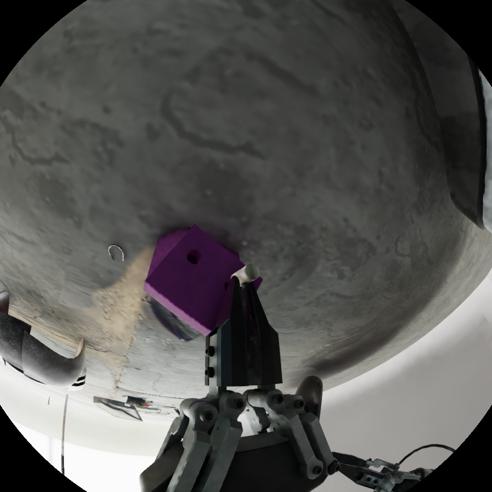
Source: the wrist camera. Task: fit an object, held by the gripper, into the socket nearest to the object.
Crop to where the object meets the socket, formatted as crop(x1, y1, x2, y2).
crop(170, 240, 270, 340)
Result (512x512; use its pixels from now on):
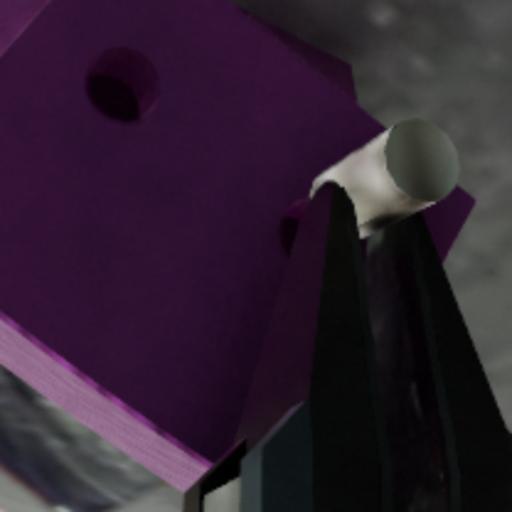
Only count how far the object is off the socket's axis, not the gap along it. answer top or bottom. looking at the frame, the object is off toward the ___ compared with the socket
top
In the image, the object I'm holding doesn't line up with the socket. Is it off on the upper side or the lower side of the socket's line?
upper
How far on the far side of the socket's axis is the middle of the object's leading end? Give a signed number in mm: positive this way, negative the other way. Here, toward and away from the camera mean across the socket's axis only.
-3.2
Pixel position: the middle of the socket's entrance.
(315, 235)
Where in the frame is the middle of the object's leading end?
(345, 203)
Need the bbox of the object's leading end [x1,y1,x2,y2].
[309, 166, 379, 241]
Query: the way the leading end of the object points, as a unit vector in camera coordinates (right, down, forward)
[-0.49, 0.39, 0.78]
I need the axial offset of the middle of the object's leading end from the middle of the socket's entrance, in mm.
16.5
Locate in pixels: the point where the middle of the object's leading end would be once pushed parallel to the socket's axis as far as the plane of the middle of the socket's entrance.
(289, 233)
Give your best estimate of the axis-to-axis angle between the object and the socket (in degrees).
1
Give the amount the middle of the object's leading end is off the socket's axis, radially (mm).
3.7
